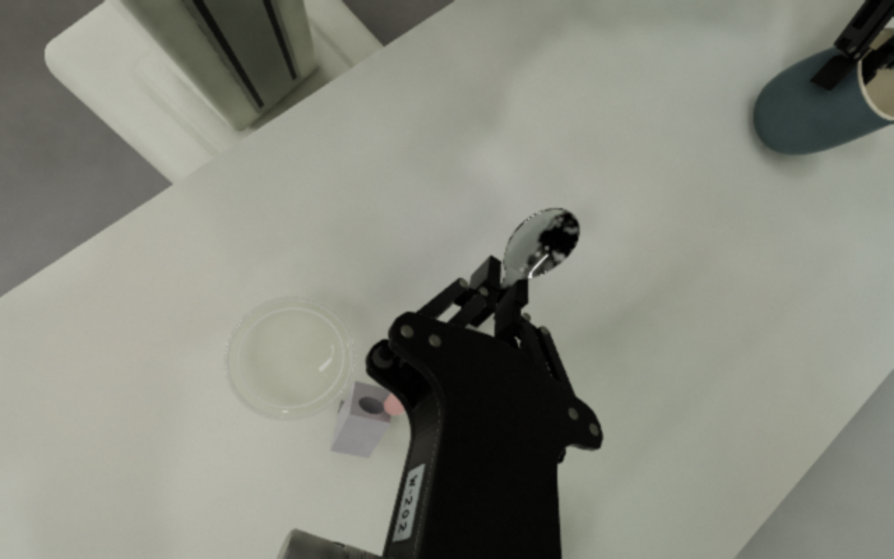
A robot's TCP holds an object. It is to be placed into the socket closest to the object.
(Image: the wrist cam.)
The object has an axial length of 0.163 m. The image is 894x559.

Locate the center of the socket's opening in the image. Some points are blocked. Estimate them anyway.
[371, 405]

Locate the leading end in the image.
[390, 411]

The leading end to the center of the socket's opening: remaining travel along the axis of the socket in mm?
2 mm

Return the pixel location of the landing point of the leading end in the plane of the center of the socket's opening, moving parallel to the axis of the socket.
[389, 412]

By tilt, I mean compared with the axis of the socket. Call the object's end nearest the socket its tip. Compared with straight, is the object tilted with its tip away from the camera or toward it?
It's tilted with its tip away from the camera.

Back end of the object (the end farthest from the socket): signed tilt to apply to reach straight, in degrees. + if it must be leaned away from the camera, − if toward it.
2.5°

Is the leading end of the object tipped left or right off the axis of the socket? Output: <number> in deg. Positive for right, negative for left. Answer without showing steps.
-7.6
